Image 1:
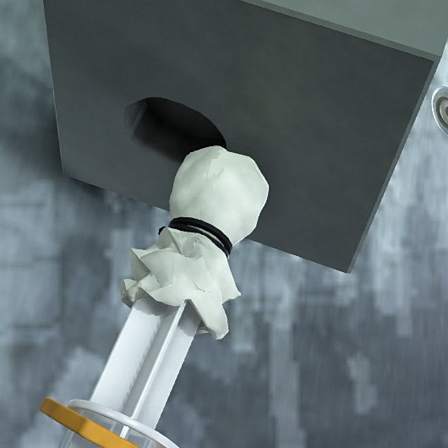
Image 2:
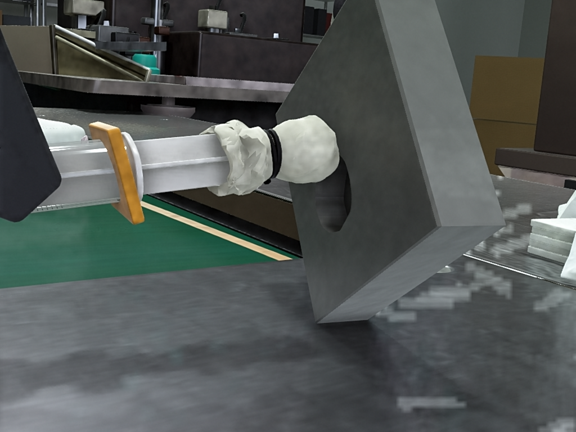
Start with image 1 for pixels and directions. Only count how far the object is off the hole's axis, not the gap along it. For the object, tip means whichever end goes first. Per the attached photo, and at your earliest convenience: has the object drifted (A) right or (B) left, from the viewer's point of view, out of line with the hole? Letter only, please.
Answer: A
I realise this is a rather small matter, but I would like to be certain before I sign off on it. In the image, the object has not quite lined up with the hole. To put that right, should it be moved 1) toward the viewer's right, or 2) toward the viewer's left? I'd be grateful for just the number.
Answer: 2
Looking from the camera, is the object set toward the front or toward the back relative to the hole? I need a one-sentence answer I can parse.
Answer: It is set toward the front.
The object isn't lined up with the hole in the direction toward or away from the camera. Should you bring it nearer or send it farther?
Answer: Farther
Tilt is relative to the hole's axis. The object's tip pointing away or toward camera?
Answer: toward
